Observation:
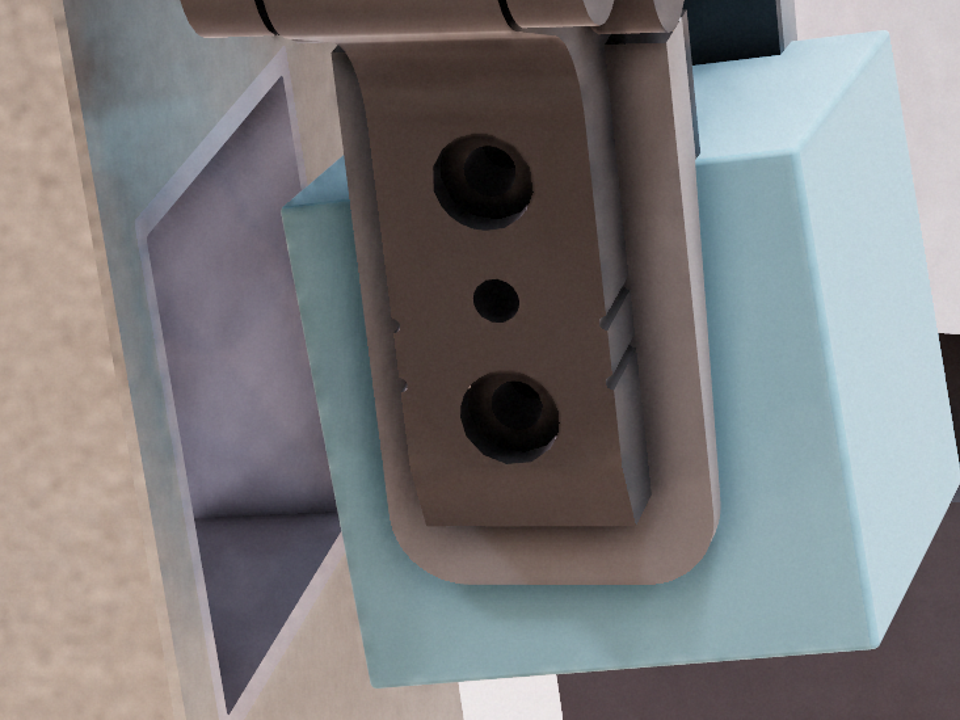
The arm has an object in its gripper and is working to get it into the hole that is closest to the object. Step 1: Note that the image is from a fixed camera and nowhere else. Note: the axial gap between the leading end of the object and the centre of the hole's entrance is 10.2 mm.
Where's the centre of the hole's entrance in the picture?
(256, 383)
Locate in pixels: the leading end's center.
(394, 376)
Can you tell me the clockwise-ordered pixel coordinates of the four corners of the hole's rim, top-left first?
(283, 72), (353, 512), (227, 717), (146, 236)
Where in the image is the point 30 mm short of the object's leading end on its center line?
(808, 334)
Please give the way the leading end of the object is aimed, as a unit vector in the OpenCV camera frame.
[-0.95, 0.11, 0.30]
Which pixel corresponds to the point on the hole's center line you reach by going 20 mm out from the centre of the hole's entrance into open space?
(529, 368)
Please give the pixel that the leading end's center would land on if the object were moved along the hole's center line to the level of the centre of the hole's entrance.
(257, 383)
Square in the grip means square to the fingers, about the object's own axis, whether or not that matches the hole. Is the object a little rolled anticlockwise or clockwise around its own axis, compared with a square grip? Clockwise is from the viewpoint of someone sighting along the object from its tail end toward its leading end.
Clockwise
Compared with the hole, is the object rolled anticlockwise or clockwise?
Clockwise
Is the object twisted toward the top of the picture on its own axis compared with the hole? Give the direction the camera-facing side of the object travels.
Yes
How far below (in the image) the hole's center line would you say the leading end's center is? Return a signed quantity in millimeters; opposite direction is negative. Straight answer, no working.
0.0
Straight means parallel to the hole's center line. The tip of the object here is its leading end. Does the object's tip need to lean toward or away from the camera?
It needs to lean toward the camera.
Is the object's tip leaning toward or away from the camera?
It's leaning away from the camera.
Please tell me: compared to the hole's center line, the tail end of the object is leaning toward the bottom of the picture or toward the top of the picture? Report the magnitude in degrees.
Up, 2.5°
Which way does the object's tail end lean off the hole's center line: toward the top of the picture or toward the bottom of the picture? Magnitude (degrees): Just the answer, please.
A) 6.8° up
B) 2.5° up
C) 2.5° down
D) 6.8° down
B
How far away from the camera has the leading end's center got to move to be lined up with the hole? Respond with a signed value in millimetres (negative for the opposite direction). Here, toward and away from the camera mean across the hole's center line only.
-0.2
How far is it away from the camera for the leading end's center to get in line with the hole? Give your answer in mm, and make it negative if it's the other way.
-0.2
